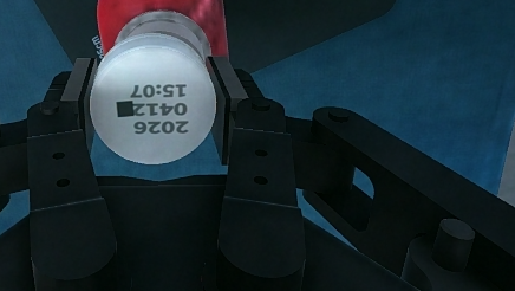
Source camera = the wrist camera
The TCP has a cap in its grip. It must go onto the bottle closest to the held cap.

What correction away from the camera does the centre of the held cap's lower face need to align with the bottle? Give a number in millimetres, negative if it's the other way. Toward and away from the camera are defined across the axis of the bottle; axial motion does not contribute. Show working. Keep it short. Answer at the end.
Leading end at (151,90), bottle at (159,74)
Gap along the axis ≈ 12.2 mm
Pushed straight on, it lands at (154,76)
Its miss has a component of 2.8 px away from the camera
Scale that way ≈ 2.51 px/mm
Offset = 2.8 / 2.51 = 1.1 mm
So: -1.1

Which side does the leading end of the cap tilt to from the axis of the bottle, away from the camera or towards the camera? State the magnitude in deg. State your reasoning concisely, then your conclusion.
If it were straight, the cap would be seen about 24° from end-on
It's seen about 19° from end-on
Its rear end leans 24 - 19 = 5° towards the camera, so its leading end points away from the camera
So: away, 5°

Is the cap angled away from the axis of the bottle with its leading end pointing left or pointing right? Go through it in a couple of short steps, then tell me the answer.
Leading end at (151,90)
10 mm back along its center line: (152,100)
If it were straight, that would be at (149,102)
The difference has a component of 2.5 px right
At about 3.1 px/mm, that's 2.5 / 3.1 = 0.8 mm
Its rear end leans asin(0.8 / 10) = 5° that way, so its leading end points left
So: left

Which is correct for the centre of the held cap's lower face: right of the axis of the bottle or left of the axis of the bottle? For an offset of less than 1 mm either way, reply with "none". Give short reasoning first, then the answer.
Leading end at (151,90), bottle at (159,74)
Gap along the axis ≈ 12.2 mm
Pushed straight on, it lands at (154,76)
Its miss has a component of 5.6 px left
Scale that way ≈ 2.7 px/mm
Offset = 5.6 / 2.7 = 2.1 mm
So: left
